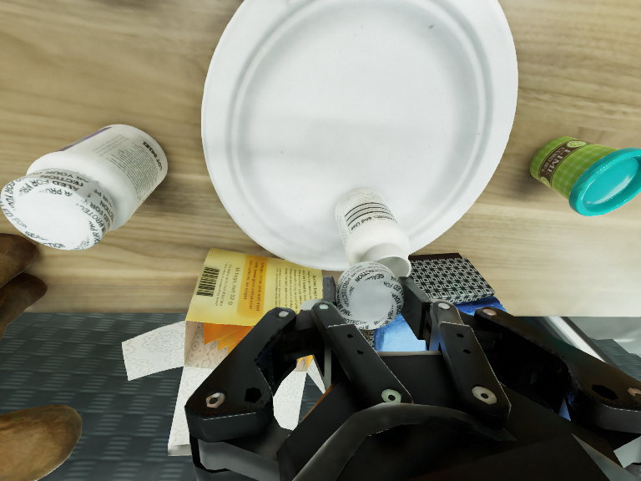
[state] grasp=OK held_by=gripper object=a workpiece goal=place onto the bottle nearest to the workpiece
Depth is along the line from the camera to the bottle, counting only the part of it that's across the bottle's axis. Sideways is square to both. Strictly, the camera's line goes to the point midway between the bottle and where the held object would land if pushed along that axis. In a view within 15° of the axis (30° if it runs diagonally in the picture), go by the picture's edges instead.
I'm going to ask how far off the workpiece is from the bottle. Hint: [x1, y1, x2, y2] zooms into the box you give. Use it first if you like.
[290, 190, 470, 370]
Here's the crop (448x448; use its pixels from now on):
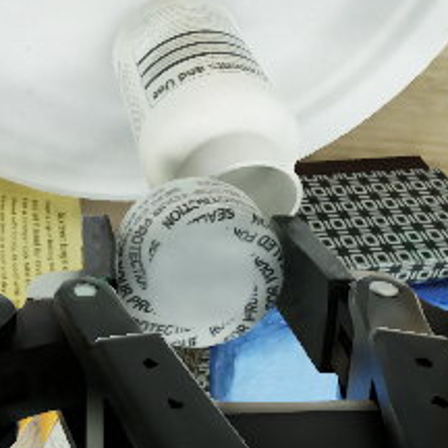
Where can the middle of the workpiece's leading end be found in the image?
(191,243)
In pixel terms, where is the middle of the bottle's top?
(243,206)
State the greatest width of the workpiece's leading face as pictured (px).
149 px
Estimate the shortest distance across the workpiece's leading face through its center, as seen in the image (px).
130 px
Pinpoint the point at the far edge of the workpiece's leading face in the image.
(215,302)
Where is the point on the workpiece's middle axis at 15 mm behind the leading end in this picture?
(201,274)
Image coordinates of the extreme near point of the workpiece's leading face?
(164,180)
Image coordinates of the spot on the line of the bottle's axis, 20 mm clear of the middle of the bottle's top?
(270,265)
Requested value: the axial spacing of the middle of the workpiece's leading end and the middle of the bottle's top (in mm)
6.6 mm
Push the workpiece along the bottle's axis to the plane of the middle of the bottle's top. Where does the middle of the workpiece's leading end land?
(184,225)
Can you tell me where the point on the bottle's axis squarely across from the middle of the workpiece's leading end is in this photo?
(252,224)
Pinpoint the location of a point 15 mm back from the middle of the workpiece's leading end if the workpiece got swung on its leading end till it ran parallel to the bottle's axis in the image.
(206,290)
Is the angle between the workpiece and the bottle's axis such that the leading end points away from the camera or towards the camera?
away
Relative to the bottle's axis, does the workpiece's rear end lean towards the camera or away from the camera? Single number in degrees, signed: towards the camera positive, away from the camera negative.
20
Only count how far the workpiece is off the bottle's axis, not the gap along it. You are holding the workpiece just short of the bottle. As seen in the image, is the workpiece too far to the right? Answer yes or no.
No
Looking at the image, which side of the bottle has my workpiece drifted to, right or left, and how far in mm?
Left, 16.2 mm
